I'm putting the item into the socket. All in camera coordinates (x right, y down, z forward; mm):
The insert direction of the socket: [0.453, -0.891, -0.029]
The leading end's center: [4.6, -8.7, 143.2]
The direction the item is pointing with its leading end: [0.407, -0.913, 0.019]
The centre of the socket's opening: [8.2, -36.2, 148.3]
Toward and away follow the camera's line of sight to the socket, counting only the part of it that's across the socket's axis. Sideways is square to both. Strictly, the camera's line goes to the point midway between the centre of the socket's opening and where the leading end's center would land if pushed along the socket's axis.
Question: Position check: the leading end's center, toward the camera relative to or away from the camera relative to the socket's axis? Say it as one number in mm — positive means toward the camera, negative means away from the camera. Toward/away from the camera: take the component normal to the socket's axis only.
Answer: 6.1

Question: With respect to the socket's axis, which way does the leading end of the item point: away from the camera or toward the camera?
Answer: away

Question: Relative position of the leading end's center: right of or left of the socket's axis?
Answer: right

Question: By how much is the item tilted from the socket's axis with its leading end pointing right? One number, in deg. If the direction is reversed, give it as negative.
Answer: -2.9
